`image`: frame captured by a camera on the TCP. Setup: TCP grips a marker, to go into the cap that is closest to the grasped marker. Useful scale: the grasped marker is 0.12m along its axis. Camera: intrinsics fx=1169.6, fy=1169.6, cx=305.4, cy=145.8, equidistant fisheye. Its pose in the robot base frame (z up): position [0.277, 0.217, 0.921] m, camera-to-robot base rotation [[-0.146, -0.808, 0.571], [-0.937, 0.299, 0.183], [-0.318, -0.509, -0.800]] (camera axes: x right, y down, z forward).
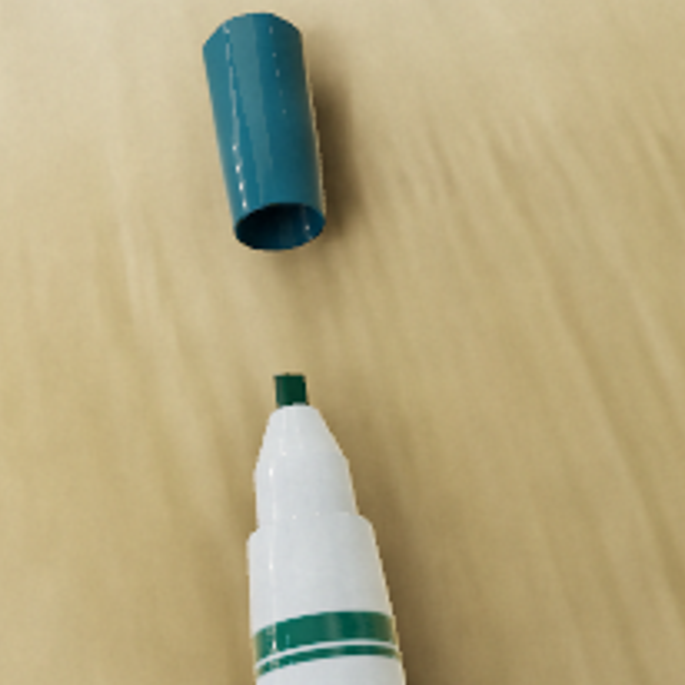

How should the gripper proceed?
Tilt the marker's tail end 4 deg away from the camera, pivoting on its leading end. Shift the marker 2.1 mm right and 4.0 mm away from the camera. Then guide it straight in.

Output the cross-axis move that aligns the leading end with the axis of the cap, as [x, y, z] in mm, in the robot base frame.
[0.0, -0.9, -4.4]

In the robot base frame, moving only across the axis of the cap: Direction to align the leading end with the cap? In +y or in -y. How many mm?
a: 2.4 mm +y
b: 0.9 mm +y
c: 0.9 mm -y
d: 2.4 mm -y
c

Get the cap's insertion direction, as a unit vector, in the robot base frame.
[1.00, 0.00, -0.01]

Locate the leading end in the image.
(285, 369)

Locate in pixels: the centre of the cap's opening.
(279, 227)

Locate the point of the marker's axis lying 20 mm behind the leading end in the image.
(303, 505)

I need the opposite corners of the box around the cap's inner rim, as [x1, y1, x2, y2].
[236, 203, 323, 250]

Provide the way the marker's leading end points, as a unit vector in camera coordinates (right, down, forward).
[-0.12, -0.76, 0.63]

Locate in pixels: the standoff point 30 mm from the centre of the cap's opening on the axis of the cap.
(308, 412)

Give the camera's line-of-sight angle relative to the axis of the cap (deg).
58 deg

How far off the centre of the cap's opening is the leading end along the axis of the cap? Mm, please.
24.8 mm

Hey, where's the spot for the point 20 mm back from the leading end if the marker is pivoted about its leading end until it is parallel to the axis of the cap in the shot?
(306, 508)

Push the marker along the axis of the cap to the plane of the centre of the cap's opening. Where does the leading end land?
(263, 215)
